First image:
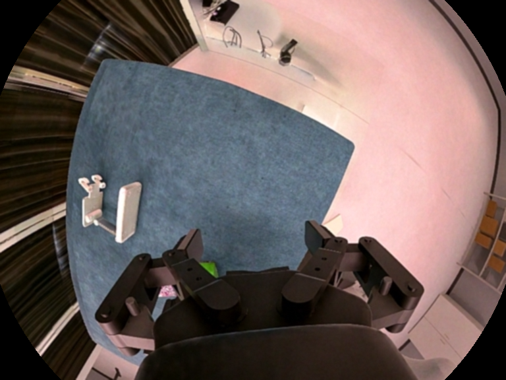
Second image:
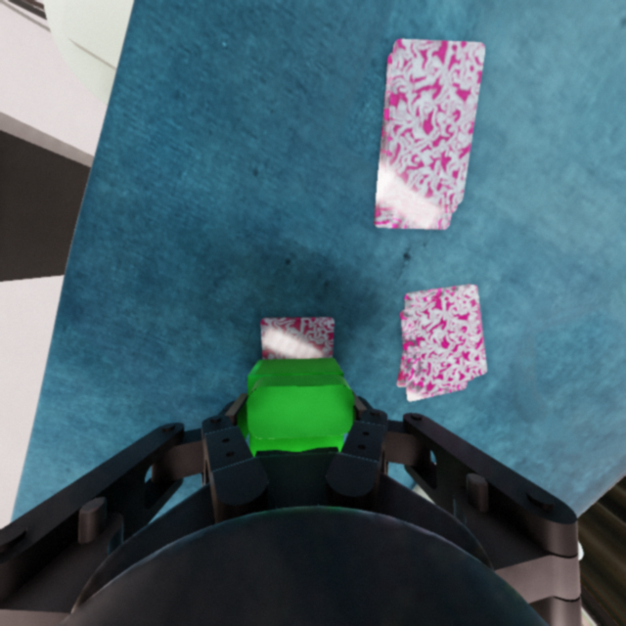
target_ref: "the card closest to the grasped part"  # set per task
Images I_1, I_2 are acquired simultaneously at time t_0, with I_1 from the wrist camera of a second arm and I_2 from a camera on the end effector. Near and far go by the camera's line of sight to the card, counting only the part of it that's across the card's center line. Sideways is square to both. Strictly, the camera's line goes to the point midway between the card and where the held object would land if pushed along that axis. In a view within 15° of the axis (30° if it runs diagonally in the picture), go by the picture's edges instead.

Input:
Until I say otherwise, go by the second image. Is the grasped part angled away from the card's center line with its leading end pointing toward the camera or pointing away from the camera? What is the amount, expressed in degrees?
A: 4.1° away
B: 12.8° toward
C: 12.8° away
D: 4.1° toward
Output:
C
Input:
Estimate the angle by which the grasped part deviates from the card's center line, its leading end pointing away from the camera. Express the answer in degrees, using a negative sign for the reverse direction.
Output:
12.8
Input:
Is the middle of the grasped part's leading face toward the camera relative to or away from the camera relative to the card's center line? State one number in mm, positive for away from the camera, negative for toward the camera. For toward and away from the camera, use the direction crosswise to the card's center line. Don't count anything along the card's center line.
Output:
20.4
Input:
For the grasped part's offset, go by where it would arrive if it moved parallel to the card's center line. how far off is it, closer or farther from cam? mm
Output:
farther, 20.4 mm
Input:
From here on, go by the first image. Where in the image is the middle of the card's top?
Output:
[205, 277]
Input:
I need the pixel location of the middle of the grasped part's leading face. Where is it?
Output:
[203, 273]
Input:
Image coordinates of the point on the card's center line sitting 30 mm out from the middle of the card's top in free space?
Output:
[202, 286]
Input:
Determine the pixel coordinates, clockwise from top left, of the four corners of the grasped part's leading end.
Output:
[184, 263], [214, 262], [220, 281], [193, 282]
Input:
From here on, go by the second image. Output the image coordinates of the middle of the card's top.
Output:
[298, 367]
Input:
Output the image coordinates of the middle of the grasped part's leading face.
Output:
[297, 396]
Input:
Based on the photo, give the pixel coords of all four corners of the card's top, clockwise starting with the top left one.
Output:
[260, 317], [334, 316], [330, 410], [265, 413]
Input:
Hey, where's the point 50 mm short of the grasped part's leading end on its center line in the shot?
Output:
[296, 436]
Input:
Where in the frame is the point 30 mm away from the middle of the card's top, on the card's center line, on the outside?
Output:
[298, 390]
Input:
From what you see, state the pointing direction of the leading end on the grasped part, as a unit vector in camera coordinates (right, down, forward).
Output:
[-0.07, -0.06, 1.00]
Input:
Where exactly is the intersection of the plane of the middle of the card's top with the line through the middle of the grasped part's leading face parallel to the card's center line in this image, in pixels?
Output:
[297, 389]
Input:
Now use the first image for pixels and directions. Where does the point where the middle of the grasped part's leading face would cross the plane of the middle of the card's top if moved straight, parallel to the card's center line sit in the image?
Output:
[203, 270]
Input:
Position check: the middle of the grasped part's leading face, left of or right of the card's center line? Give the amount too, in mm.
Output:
left, 7.4 mm
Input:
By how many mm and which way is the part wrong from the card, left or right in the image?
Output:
7.4 mm left
